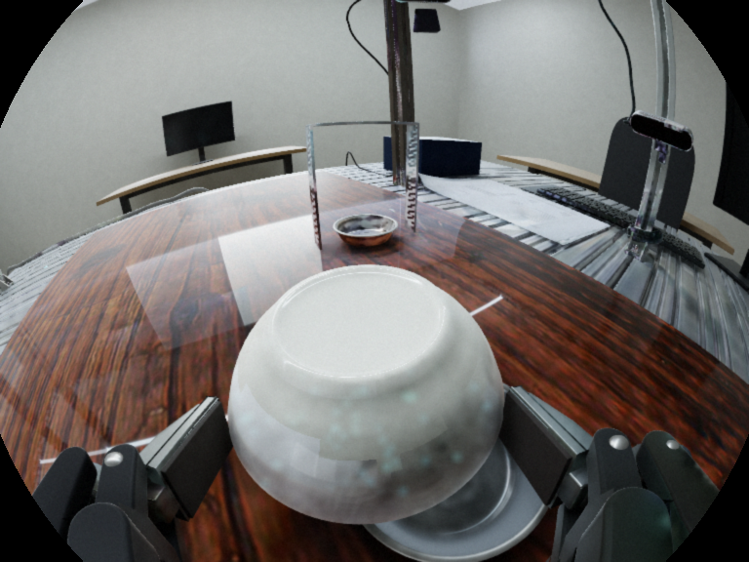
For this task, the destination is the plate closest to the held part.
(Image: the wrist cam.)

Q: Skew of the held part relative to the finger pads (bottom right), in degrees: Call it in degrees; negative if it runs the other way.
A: 2

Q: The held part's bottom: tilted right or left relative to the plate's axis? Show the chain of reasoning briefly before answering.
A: Bottom at (364, 380)
30 mm back along its center line: (358, 314)
If it were straight, that would be at (361, 315)
The difference has a component of 2.8 px left
At about 3.44 px/mm, that's 2.8 / 3.44 = 0.8 mm
Its upper end leans asin(0.8 / 30) = 2° that way, so its bottom points right
Final answer: Right

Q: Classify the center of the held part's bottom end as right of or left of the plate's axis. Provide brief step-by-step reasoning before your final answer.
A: Bottom at (364, 380), plate at (457, 453)
Gap along the axis ≈ 9.2 mm
Pushed straight on, it lands at (365, 395)
Its miss has a component of 101.8 px left
Scale that way ≈ 2.86 px/mm
Offset = 101.8 / 2.86 = 35.6 mm
Final answer: Left

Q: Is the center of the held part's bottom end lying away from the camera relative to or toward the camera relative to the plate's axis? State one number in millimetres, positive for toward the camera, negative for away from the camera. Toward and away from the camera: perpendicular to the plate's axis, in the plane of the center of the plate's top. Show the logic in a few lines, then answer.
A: Bottom at (364, 380), plate at (457, 453)
Gap along the axis ≈ 9.2 mm
Pushed straight on, it lands at (365, 395)
Its miss has a component of 44.8 px away from the camera
Scale that way ≈ 2.41 px/mm
Offset = 44.8 / 2.41 = 18.6 mm
Final answer: -18.6
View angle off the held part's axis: 38°
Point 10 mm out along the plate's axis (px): (464, 440)
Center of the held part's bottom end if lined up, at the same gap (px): (464, 441)
